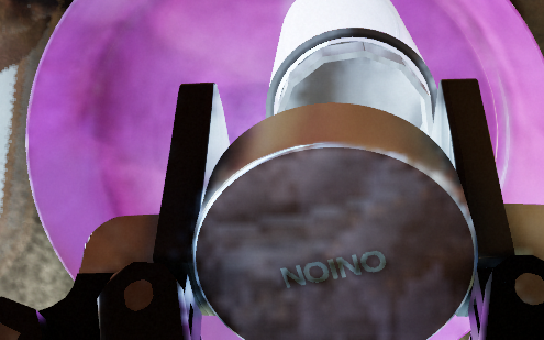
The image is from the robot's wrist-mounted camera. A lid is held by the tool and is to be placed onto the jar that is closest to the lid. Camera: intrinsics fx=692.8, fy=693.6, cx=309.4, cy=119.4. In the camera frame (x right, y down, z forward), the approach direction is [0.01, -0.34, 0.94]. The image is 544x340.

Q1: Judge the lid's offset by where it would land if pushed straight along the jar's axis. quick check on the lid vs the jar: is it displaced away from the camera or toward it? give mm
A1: toward the camera, 3.0 mm

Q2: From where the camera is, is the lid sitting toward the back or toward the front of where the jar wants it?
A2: front

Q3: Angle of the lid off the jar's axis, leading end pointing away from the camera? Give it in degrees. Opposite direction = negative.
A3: -8

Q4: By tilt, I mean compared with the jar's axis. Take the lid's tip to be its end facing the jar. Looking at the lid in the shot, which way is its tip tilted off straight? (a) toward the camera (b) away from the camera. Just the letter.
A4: a

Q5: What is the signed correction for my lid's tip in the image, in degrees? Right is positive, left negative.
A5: -2°

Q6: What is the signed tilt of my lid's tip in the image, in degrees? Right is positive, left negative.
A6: 2°

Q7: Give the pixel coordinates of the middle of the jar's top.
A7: (353, 128)

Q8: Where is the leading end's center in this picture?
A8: (333, 217)

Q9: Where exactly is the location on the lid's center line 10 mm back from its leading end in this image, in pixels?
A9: (333, 256)

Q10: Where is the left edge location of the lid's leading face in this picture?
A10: (206, 226)

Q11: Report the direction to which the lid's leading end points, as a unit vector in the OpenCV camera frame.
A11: [0.03, -0.47, 0.88]

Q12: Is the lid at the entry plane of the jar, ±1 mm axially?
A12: no

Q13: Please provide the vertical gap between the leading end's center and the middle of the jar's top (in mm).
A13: 48.2 mm

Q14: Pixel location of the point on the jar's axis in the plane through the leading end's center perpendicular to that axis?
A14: (368, 230)

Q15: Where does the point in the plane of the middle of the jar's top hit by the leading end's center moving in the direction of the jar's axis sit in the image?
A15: (328, 119)
